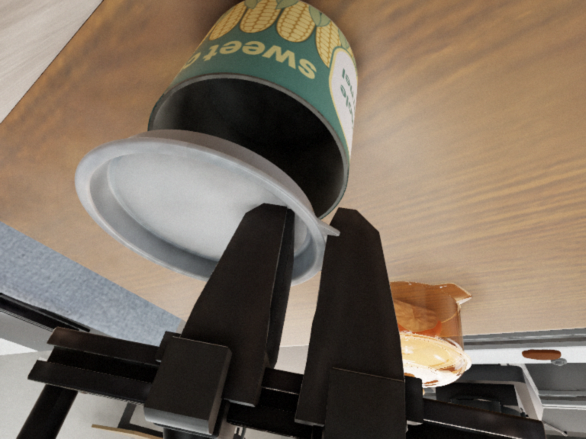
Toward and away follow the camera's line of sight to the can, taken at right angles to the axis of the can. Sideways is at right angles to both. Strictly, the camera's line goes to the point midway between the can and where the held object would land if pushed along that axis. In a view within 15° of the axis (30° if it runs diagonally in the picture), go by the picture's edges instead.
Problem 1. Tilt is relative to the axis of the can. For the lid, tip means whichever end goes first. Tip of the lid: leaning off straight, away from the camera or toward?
Toward
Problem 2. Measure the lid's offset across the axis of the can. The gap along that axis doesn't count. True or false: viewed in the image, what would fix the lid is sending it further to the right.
True
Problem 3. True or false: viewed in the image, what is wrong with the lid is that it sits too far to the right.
False
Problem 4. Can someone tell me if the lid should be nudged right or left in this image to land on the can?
It should be nudged right.
